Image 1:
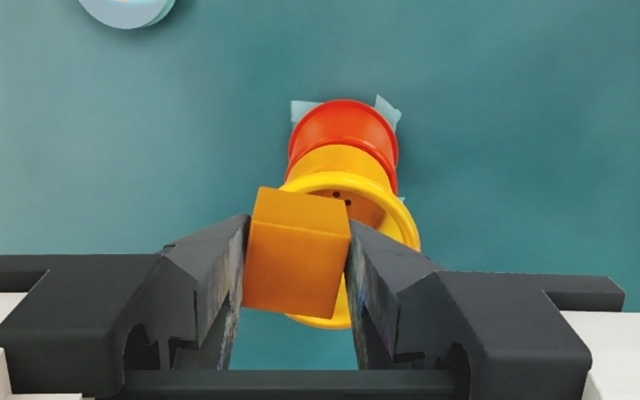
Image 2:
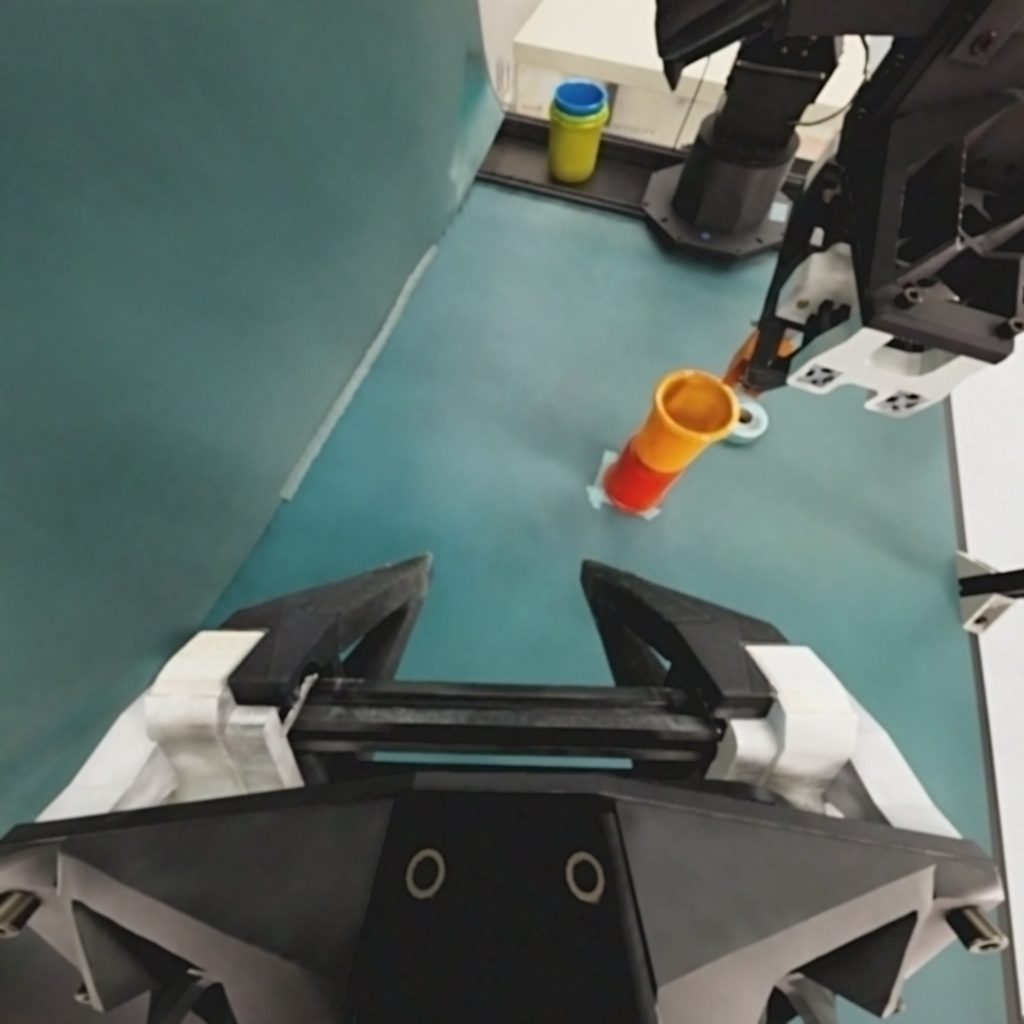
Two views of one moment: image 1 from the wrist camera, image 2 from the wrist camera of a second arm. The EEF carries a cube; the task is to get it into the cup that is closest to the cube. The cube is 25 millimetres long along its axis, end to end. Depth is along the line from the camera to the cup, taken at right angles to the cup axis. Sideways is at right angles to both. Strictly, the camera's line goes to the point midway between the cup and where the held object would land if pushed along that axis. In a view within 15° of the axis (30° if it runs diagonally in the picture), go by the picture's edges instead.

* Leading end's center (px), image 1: (295, 231)
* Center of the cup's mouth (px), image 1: (332, 258)
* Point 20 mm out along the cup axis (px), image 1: (330, 288)
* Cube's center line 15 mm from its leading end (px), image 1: (294, 254)
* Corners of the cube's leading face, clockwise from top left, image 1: (259, 185), (345, 199), (328, 274), (247, 261)
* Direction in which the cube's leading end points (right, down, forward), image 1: [-0.02, -0.36, 0.93]
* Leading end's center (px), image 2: (744, 377)
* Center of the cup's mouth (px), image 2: (696, 402)
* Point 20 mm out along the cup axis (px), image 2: (711, 383)
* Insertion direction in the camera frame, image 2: [-0.02, 0.36, 0.93]
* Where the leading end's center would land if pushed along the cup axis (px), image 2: (726, 398)
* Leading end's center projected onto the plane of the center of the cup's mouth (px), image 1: (302, 204)
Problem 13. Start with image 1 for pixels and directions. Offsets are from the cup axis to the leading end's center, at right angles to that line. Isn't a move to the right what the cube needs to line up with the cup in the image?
Yes
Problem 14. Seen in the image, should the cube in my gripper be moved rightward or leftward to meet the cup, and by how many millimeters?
Rightward, 12.9 mm
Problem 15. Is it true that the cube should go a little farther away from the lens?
Yes
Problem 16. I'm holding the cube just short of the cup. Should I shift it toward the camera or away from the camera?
I should shift it away from the camera.
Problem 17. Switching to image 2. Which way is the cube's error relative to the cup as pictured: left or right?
Right
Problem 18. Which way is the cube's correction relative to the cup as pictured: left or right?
Left
